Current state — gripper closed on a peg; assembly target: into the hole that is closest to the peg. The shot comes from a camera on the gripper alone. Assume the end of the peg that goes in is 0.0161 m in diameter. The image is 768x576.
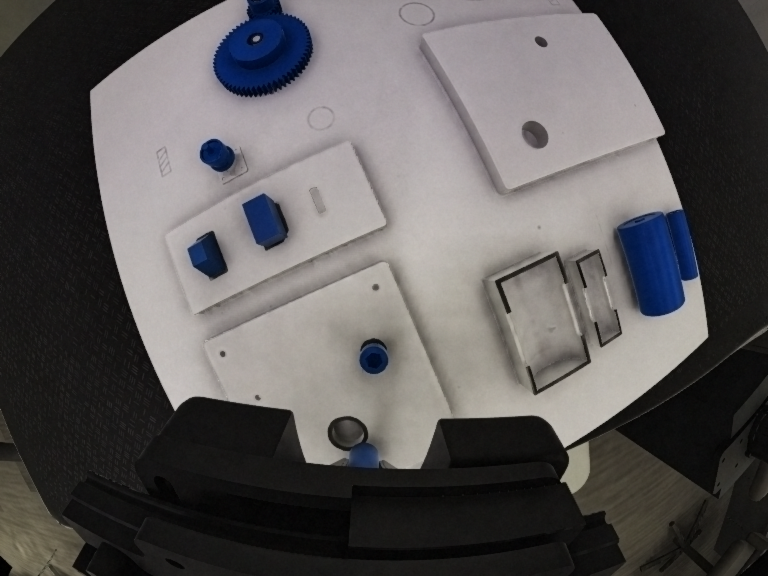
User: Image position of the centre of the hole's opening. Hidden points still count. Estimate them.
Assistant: (347, 434)
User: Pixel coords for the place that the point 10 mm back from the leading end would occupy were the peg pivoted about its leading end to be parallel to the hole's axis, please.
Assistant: (363, 465)
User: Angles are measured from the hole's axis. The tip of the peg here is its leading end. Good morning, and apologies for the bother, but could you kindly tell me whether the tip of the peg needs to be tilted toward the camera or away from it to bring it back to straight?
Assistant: Toward
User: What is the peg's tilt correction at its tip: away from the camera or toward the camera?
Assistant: The tip needs 10° toward the camera.
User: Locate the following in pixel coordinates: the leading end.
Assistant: (364, 455)
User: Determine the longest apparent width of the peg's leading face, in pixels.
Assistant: 30 px
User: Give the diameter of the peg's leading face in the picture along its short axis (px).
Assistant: 27 px
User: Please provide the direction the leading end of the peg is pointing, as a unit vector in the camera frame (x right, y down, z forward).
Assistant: [-0.04, 0.12, 0.99]
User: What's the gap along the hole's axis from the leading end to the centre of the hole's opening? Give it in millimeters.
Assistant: 4.7 mm
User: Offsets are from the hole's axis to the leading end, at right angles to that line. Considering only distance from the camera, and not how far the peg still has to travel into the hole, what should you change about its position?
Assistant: Move it closer to the camera
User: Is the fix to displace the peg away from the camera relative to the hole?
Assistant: No
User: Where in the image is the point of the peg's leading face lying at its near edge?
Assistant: (365, 442)
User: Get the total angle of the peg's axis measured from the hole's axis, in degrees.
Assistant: 10°
